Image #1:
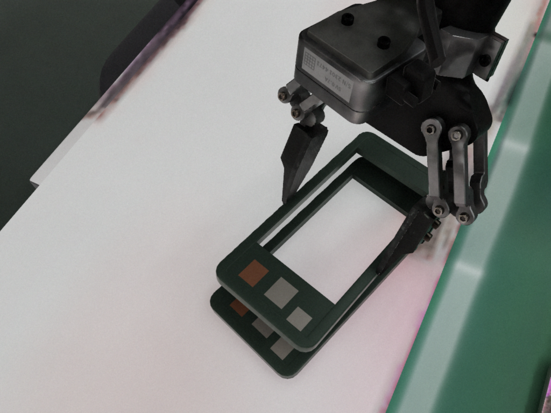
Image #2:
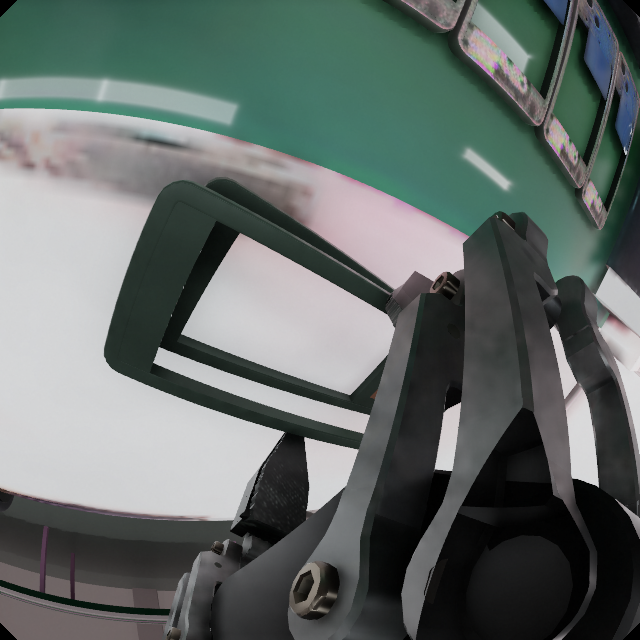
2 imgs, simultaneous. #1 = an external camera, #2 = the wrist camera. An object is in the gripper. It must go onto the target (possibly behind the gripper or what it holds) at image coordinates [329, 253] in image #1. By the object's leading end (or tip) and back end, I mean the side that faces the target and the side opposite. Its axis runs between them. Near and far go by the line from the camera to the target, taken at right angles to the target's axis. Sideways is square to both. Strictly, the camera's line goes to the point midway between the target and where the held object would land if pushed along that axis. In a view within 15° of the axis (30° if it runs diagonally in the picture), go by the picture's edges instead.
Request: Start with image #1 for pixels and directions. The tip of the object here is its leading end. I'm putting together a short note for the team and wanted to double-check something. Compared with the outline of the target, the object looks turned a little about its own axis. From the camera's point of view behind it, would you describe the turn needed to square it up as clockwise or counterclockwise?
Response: Clockwise
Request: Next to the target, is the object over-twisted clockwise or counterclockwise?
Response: counterclockwise
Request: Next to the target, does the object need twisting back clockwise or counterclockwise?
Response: clockwise
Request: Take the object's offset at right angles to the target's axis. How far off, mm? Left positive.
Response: -5.6 mm
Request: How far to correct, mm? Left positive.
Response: 5.6 mm
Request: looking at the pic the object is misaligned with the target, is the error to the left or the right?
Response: to the right
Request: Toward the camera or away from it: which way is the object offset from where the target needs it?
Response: Away
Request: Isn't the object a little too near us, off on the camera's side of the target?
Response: No
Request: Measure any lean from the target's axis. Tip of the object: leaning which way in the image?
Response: Left
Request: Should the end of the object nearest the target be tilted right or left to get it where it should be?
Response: right
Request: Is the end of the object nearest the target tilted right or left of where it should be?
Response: left
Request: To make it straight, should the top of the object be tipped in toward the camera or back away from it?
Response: It should be tipped 5 degrees in toward the camera.
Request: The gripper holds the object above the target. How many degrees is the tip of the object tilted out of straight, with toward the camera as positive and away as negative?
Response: +5°
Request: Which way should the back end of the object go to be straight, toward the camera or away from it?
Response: Toward the camera, by 5°.
